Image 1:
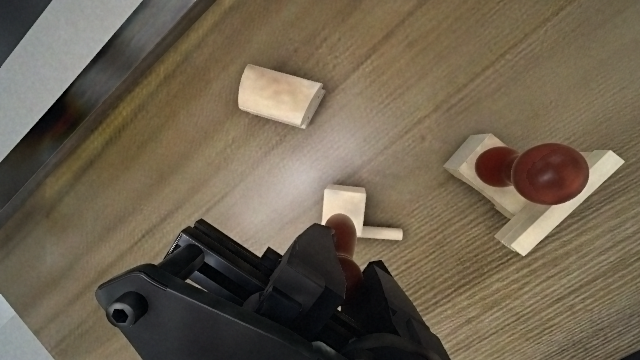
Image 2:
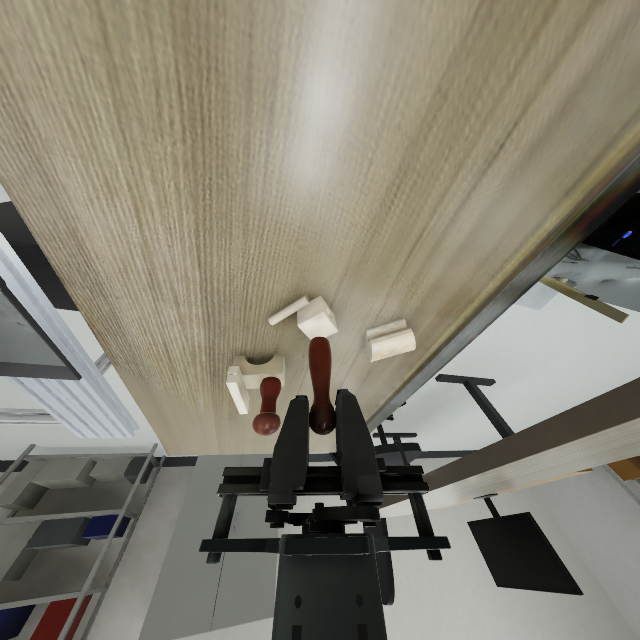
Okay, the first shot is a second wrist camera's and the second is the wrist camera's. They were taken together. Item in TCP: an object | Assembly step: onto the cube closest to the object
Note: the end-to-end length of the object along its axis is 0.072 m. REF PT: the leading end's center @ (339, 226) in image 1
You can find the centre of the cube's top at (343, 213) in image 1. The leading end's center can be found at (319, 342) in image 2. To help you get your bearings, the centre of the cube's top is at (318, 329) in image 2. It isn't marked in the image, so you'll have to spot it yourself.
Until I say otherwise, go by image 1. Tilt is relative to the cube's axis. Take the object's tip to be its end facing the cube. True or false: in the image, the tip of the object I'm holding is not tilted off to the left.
False

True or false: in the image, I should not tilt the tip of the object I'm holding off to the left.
True

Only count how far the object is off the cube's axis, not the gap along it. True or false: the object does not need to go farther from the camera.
True

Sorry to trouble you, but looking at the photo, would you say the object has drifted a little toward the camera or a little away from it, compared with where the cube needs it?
away

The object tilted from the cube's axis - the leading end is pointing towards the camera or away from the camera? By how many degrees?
0 degrees
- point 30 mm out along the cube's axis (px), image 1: (340, 226)
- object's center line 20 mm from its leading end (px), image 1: (339, 238)
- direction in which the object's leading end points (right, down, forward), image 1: [0.07, -0.15, 0.99]
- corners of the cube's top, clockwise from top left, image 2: (296, 326), (323, 312), (338, 332), (313, 344)
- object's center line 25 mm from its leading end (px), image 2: (320, 367)
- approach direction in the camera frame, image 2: [-0.09, -0.64, 0.76]
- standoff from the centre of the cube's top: 20.6 mm
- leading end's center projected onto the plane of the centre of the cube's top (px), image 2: (317, 326)
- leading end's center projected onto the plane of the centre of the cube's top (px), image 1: (341, 217)

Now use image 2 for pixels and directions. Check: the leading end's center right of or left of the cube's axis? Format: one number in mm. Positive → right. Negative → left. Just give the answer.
-0.6
